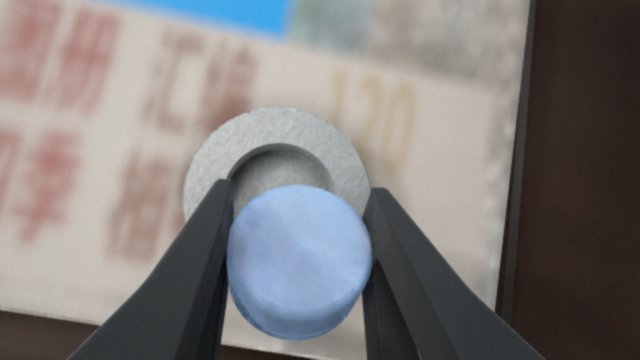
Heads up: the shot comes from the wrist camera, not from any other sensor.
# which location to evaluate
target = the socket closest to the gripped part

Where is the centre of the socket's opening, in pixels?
[280, 198]
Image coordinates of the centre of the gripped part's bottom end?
[295, 273]
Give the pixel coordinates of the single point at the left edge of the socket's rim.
[222, 197]
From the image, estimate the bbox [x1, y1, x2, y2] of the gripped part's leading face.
[228, 216, 359, 341]
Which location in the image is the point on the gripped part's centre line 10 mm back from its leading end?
[298, 255]
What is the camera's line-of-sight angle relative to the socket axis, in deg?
7
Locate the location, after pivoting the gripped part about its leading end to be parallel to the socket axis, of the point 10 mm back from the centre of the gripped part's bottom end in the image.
[299, 275]
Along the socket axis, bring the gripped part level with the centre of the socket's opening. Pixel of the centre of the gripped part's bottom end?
[286, 267]
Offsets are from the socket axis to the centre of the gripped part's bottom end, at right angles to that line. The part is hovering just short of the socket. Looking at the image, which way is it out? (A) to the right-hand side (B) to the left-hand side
A
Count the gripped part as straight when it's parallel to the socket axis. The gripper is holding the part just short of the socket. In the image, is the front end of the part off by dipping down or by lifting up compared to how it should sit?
down
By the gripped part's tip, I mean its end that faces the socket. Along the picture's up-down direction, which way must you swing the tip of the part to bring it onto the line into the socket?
Upward
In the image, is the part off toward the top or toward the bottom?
Bottom
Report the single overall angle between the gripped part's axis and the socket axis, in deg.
25
